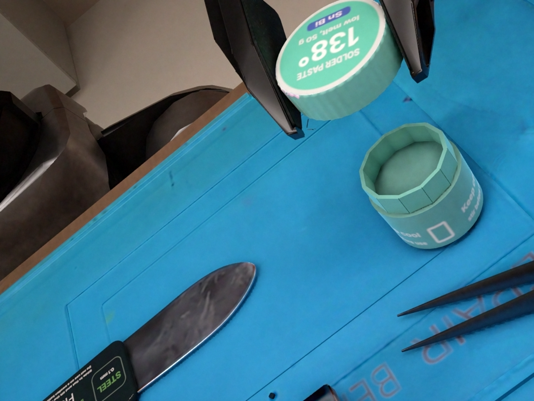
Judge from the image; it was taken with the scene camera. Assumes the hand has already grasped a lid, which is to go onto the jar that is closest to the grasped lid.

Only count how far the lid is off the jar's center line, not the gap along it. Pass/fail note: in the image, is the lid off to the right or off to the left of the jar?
Off to the right
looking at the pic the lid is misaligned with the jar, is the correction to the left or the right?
to the left
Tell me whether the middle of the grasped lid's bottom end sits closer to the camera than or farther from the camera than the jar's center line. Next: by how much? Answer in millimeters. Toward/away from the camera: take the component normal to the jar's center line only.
farther, 0.6 mm
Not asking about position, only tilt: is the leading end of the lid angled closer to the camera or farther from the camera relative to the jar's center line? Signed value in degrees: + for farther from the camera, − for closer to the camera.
2
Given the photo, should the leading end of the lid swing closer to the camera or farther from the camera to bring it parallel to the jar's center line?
closer
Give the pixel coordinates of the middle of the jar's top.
[401, 160]
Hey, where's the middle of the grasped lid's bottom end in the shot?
[347, 70]
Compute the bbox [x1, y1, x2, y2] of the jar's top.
[359, 123, 447, 198]
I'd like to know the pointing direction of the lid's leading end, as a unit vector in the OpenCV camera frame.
[0.54, 0.53, 0.65]
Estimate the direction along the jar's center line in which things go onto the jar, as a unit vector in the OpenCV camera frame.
[0.54, 0.56, 0.62]
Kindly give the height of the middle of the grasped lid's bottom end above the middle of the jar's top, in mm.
42.1 mm
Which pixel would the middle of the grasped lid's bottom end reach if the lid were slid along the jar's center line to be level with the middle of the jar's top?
[408, 154]
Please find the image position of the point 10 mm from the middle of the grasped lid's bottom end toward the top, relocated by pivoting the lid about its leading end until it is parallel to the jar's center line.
[331, 48]
